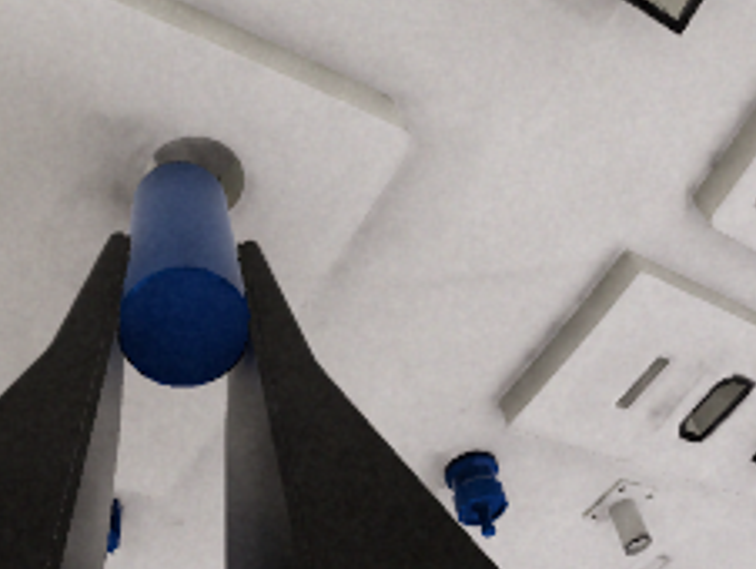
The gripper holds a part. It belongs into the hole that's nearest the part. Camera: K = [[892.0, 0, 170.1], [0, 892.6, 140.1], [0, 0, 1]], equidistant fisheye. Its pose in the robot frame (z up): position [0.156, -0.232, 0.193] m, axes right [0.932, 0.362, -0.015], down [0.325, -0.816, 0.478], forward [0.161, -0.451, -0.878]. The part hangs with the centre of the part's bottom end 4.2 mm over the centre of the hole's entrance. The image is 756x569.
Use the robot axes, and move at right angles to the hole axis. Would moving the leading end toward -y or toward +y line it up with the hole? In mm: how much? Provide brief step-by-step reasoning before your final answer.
Move to the right ≈ 2.5 mm, along [0.93, 0.37, 0.00]
Move away from the viewer ≈ -2.3 mm, along [0.37, -0.93, 0.00]
y: 2.5 × 0.37 + -2.3 × -0.93 = 3.1 mm
Final answer: +y, 3.1 mm

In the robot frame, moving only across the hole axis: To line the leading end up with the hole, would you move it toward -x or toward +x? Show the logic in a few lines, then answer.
Move to the right ≈ 2.5 mm, along [0.93, 0.37, 0.00]
Move away from the viewer ≈ -2.3 mm, along [0.37, -0.93, 0.00]
x: 2.5 × 0.93 + -2.3 × 0.37 = 1.5 mm
Final answer: +x

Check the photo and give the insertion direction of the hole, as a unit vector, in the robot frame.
[0.00, 0.00, -1.00]

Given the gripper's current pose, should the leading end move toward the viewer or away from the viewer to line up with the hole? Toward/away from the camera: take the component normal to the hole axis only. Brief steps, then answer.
Leading end at [179, 205], hole at [194, 181]
Gap along the axis ≈ 4.2 mm
Pushed straight in, it lands at [179, 192]
Its miss has a component of 11.4 px away from the viewer
Scale that way ≈ 4.95 px/mm
Offset = 11.4 / 4.95 = 2.3 mm
Final answer: toward

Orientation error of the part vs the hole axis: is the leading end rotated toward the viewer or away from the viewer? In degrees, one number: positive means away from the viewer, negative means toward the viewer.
15

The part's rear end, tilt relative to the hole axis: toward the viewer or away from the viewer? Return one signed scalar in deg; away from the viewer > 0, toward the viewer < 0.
-15

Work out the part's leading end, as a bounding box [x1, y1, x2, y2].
[132, 160, 226, 249]

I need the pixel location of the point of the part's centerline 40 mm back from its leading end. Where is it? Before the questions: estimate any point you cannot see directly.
[182, 299]

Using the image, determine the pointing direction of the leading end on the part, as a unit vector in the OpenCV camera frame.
[0.00, -0.23, 0.97]

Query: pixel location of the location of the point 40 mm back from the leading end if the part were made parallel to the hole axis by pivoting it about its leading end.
[177, 368]
